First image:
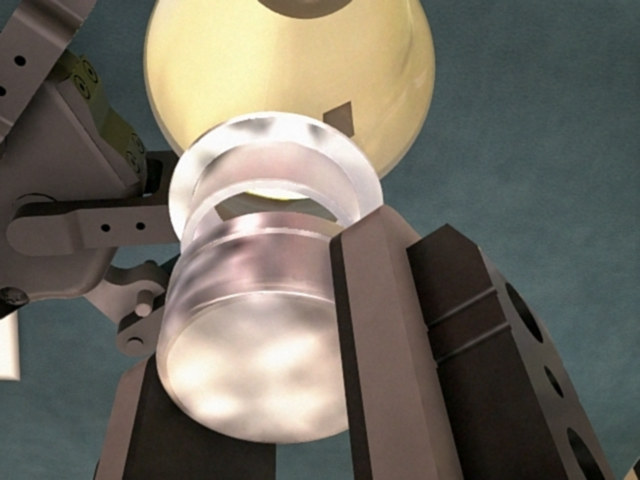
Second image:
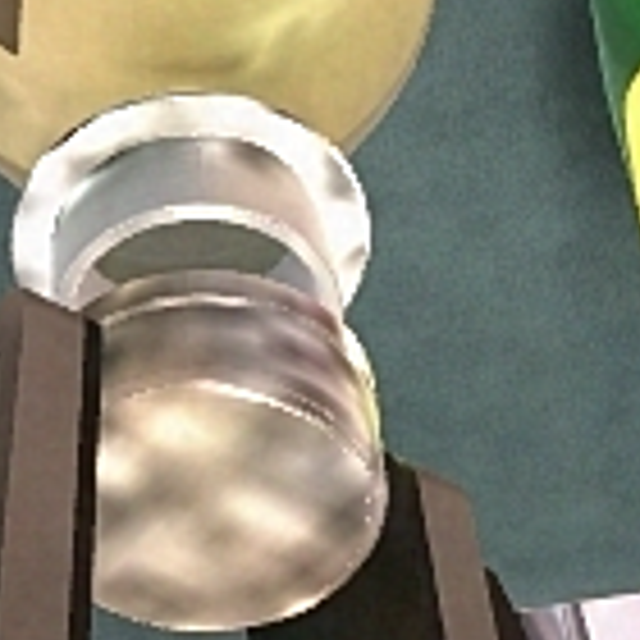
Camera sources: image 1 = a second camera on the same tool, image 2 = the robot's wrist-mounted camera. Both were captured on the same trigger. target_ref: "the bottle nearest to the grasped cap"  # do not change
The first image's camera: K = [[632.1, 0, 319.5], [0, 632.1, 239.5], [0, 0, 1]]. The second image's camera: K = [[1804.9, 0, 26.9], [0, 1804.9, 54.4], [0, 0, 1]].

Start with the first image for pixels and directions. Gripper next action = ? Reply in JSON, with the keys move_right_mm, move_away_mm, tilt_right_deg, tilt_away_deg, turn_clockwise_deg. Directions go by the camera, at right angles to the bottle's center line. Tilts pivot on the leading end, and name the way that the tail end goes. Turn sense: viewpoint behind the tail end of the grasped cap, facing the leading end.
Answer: {"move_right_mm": -1.6, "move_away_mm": -0.6, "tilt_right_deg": 0, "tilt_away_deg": -1, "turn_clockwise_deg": 0}

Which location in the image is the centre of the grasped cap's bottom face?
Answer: [281, 300]

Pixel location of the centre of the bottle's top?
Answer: [271, 258]

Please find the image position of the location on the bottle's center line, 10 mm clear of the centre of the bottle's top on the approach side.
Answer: [267, 308]

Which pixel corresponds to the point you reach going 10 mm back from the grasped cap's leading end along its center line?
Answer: [278, 360]

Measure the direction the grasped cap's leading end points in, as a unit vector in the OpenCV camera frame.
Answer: [-0.01, -0.61, 0.79]

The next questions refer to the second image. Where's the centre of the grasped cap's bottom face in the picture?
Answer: [200, 403]

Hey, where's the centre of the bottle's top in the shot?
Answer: [197, 326]

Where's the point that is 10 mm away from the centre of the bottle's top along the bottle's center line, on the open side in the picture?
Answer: [205, 407]

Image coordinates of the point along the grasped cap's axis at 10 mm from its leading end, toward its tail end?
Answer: [206, 493]

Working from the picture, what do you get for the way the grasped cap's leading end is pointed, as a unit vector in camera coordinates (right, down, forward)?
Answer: [0.04, -0.52, 0.85]

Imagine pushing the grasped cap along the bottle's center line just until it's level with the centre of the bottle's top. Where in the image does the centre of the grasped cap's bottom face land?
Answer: [194, 342]

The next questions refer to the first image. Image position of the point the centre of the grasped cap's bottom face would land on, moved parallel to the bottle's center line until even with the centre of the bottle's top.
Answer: [283, 262]
